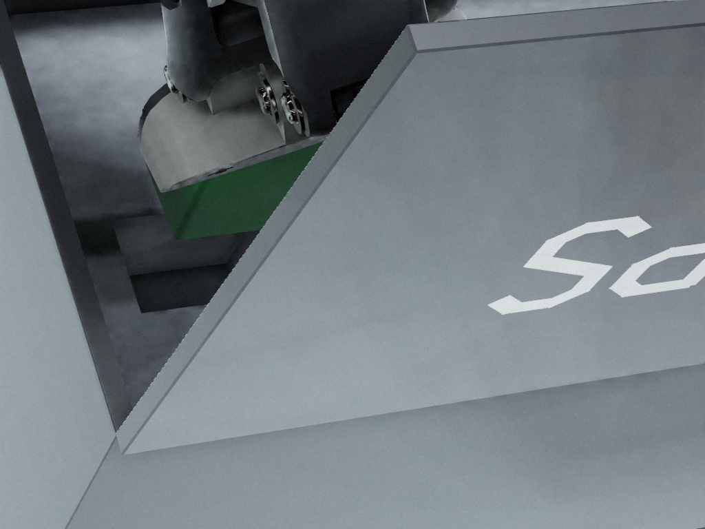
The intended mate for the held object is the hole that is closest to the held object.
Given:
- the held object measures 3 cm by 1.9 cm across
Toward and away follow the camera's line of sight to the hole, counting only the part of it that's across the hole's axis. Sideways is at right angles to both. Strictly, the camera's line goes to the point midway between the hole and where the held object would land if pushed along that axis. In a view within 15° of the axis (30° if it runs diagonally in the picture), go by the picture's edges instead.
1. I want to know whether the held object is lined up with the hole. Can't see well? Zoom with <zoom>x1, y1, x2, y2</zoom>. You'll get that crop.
<zoom>20, 60, 370, 410</zoom>
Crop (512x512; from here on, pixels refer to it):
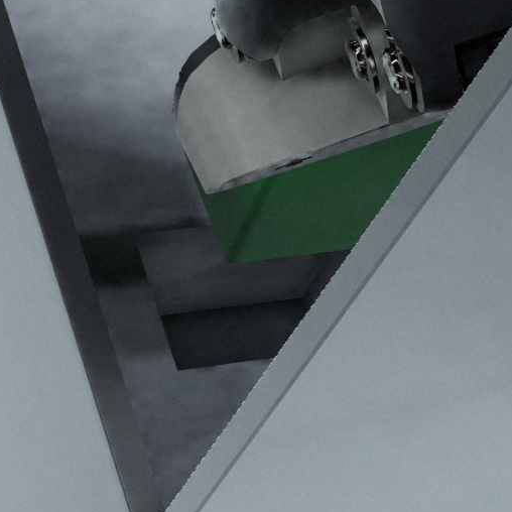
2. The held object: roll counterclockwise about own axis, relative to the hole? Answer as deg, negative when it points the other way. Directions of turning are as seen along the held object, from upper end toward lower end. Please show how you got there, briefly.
Across its lower end, its midline runs from [201, 209] to [407, 185]
Matched to the hole, that would run from [201, 207] to [408, 186]
So it's rolled about 1° counterclockwise
So: +1
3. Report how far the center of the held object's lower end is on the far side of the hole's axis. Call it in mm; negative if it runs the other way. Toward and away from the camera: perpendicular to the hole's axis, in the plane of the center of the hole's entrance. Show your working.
Lower end at [305, 197], hole at [266, 287]
Gap along the axis ≈ 15.3 mm
Pushed straight in, it lands at [273, 256]
Its miss has a component of 31.0 px to the far side
Scale that way ≈ 6.08 px/mm
Offset = 31.0 / 6.08 = 5.1 mm
So: +5.1
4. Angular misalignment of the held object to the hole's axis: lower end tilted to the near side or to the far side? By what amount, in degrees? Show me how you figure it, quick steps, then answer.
If it were straight, the held object would be seen about 37° from end-on
It's seen about 40° from end-on
Its upper end leans 40 - 37 = 3° to the far side, so its lower end points to the near side
So: Near side, 3°
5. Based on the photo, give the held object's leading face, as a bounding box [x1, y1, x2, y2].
[179, 127, 431, 269]
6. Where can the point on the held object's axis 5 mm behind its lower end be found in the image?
[317, 175]
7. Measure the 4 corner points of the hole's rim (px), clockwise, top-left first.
[131, 233], [352, 207], [399, 341], [176, 371]
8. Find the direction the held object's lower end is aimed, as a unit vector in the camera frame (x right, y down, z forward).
[-0.32, 0.55, 0.77]
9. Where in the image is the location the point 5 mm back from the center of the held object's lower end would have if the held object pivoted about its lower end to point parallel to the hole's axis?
[316, 177]
